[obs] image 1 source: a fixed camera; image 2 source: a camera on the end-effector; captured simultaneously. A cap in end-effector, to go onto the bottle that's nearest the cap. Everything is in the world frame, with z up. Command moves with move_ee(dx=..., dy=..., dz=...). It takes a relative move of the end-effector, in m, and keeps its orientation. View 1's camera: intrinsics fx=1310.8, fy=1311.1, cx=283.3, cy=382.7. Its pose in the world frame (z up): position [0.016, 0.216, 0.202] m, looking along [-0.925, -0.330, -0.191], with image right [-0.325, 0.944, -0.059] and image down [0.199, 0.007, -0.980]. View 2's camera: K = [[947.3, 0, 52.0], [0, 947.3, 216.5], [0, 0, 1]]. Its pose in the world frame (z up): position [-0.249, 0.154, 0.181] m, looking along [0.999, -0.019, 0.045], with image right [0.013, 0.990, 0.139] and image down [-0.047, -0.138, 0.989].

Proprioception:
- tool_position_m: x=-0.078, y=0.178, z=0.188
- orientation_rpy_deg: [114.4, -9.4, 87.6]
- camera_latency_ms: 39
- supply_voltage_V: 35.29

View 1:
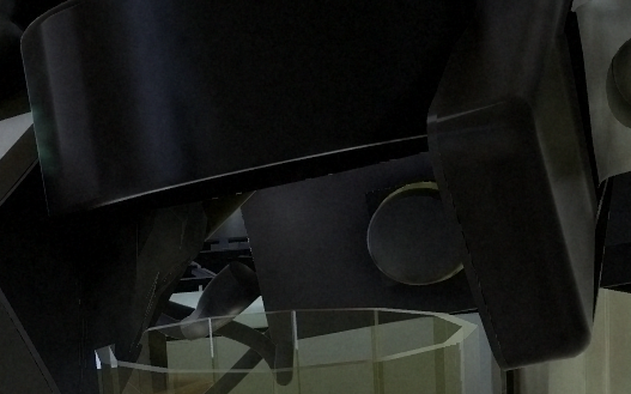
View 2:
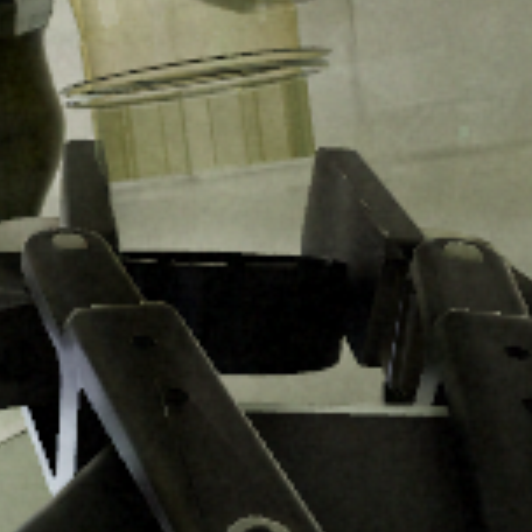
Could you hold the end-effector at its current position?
move_ee(dx=0.000, dy=0.000, dz=0.000)
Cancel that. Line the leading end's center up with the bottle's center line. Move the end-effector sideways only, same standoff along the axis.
move_ee(dx=0.000, dy=0.000, dz=0.000)
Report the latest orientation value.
[114.4, -9.4, 87.6]
